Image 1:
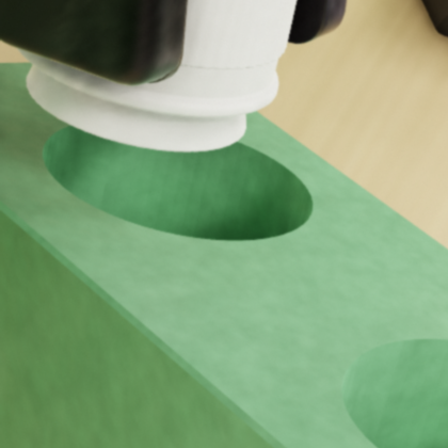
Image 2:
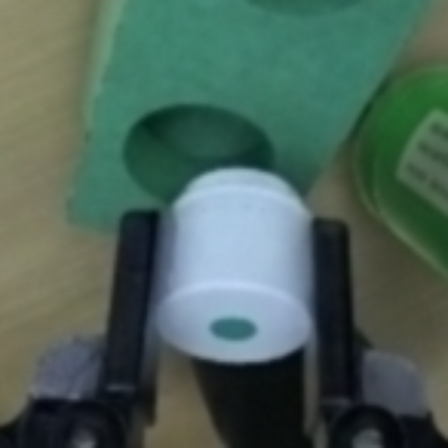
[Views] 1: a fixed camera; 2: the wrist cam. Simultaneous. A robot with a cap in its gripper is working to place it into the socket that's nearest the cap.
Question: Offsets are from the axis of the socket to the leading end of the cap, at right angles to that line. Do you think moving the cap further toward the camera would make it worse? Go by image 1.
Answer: Yes

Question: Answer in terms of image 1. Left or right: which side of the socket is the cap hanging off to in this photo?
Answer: left

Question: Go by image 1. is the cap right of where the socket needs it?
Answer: no

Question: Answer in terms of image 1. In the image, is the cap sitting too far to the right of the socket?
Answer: No
